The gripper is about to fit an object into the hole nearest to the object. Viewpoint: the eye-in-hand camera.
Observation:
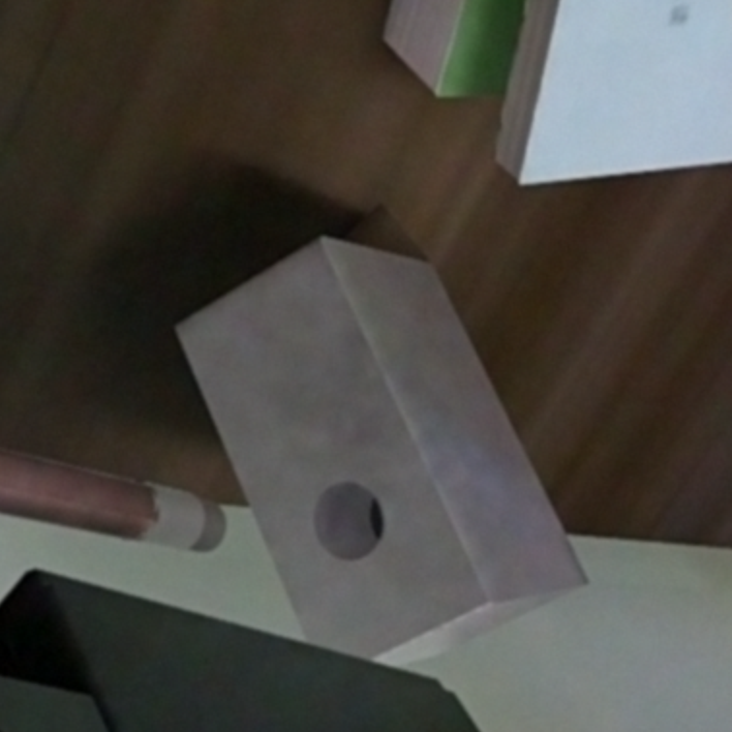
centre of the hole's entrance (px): (348,521)
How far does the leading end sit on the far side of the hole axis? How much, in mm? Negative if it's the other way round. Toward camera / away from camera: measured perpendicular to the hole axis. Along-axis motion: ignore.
+5.2
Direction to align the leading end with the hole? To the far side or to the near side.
near side
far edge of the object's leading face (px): (190,529)
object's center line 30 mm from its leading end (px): (55,493)
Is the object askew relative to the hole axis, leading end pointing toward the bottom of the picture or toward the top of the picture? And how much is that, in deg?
down, 10°
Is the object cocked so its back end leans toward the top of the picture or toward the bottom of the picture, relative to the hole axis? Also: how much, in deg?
up, 10°
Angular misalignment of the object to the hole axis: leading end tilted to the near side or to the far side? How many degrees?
near side, 8°
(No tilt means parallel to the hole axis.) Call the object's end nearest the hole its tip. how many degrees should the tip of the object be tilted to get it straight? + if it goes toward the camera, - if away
-8°
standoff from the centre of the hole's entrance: 31.6 mm
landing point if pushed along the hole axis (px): (316,519)
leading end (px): (210,527)
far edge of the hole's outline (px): (313,523)
